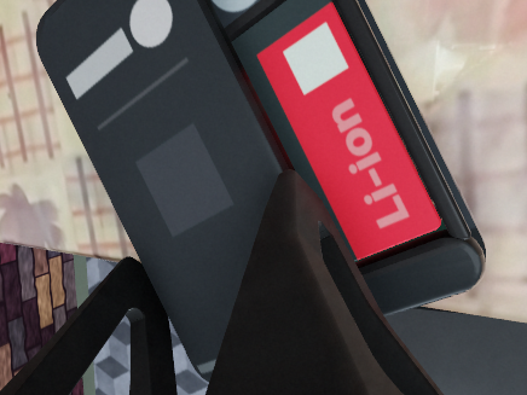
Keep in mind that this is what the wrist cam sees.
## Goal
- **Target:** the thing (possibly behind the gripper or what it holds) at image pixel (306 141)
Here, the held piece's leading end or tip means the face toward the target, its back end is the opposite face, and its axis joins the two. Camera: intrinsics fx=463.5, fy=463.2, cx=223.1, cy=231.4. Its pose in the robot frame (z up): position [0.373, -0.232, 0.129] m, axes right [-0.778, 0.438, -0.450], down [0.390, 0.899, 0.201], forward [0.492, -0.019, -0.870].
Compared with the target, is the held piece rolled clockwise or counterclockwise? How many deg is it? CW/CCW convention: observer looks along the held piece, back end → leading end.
0.2° counterclockwise
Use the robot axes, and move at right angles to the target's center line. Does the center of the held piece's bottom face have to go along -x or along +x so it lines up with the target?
-x
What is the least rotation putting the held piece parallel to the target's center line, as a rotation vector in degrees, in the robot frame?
[1, 0, 0]
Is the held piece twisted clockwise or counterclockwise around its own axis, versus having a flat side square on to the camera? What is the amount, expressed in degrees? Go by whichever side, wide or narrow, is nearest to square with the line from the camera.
18.3° counterclockwise
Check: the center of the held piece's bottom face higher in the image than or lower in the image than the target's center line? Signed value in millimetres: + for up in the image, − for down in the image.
-3
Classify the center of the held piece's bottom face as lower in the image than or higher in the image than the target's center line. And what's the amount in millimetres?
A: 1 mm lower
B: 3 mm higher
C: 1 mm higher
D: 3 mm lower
D
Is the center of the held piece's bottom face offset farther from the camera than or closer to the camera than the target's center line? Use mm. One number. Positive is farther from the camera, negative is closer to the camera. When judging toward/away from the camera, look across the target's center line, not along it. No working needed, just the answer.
33
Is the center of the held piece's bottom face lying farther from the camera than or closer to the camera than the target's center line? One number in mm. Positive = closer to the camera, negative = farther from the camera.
-33
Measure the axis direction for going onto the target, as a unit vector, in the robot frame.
[0.00, 0.00, -1.00]
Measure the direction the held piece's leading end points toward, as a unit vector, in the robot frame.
[0.00, -0.01, -1.00]
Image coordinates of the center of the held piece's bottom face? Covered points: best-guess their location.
[190, 169]
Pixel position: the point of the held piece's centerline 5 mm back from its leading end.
[181, 171]
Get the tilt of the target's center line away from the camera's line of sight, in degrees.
16.9
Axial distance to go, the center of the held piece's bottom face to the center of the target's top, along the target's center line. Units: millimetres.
3 mm
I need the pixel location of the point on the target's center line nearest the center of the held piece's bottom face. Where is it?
[303, 141]
